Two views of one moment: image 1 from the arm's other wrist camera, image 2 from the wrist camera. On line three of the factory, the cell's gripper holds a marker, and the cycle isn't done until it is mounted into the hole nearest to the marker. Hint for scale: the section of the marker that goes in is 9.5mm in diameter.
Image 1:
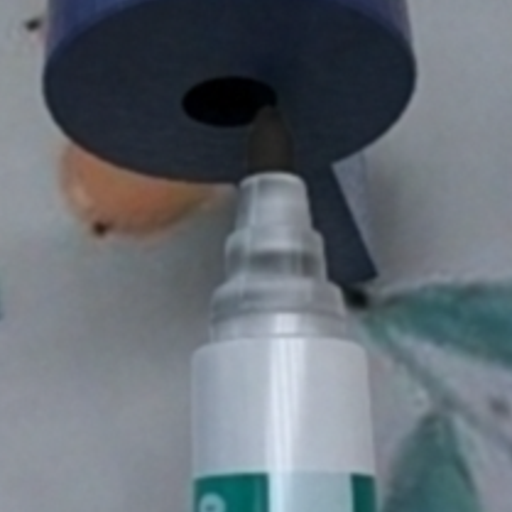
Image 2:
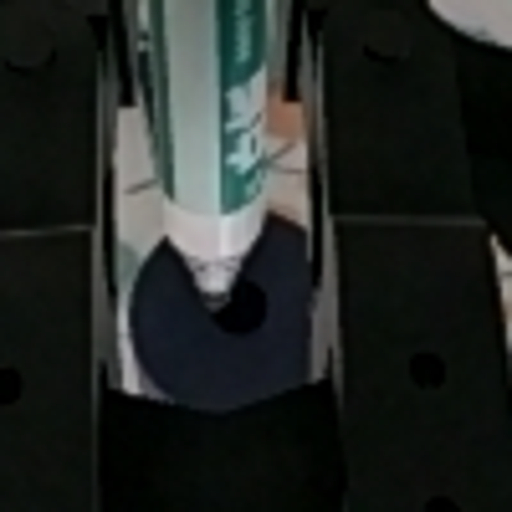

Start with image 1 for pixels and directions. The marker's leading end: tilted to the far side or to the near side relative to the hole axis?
Near side

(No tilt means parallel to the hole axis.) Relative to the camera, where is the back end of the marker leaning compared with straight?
Away from the camera

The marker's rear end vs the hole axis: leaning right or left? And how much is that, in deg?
Left, 1 degree

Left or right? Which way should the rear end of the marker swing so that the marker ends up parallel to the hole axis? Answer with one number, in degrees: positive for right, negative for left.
1

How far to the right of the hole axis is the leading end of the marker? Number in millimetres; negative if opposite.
4

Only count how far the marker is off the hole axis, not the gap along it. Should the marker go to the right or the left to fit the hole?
It should go to the left.
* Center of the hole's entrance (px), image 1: (229, 103)
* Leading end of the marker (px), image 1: (268, 110)
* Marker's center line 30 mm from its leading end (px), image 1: (280, 400)
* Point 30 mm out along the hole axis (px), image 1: (241, 386)
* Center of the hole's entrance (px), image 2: (239, 306)
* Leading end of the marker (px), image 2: (215, 303)
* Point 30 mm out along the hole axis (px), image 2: (235, 213)
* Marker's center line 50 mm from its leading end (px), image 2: (210, 116)
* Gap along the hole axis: 1 mm
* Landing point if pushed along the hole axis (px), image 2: (216, 306)
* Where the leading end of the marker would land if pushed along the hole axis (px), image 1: (268, 102)

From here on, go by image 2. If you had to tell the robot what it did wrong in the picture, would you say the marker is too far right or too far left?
I'd say it's too far left.
